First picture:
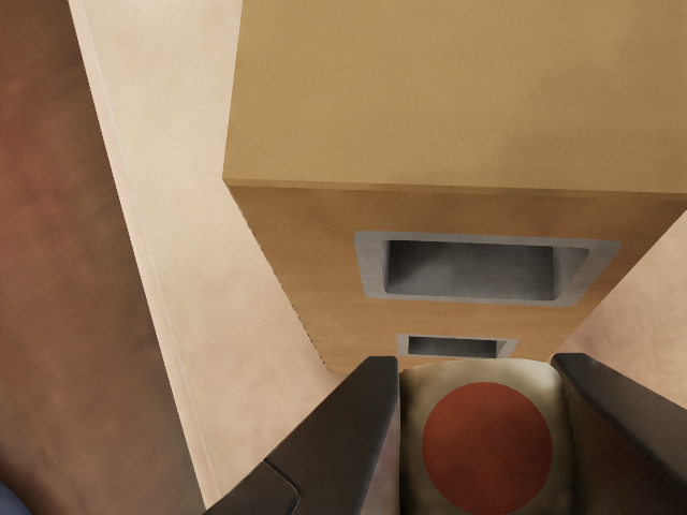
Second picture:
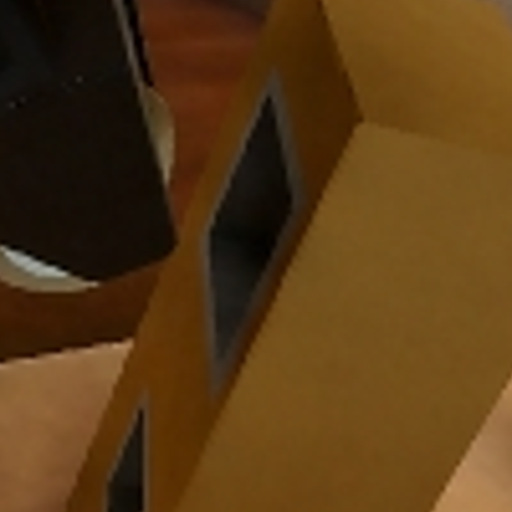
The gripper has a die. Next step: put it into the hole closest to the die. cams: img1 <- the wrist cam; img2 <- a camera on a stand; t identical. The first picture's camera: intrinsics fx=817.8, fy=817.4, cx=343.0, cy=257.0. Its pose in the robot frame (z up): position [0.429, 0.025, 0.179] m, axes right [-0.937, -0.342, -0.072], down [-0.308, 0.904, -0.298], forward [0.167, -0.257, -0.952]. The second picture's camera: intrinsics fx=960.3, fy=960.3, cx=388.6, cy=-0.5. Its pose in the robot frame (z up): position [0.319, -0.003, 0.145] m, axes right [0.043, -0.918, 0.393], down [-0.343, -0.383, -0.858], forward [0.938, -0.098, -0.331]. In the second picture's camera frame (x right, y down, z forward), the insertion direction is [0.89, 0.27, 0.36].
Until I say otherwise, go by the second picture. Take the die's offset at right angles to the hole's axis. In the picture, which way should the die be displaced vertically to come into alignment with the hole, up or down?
Down

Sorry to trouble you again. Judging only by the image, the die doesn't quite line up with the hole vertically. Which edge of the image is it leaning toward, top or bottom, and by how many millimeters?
Top, 2.5 mm

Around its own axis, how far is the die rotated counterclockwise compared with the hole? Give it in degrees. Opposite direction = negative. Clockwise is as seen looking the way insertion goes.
0

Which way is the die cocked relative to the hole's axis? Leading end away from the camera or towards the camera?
away

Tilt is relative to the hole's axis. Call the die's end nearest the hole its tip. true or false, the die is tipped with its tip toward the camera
false

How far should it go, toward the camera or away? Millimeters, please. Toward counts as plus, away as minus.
-1.2 mm

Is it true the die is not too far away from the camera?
Yes

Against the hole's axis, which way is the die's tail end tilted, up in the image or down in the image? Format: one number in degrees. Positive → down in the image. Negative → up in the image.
4

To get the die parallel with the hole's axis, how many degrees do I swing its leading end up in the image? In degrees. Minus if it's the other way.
-4
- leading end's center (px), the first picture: [472, 370]
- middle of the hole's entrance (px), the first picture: [476, 273]
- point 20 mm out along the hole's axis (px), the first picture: [473, 418]
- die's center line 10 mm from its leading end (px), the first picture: [478, 448]
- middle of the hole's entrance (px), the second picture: [245, 221]
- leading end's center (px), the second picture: [149, 182]
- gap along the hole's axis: 14.1 mm
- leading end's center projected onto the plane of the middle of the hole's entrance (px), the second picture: [252, 203]
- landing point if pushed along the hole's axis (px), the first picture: [474, 267]
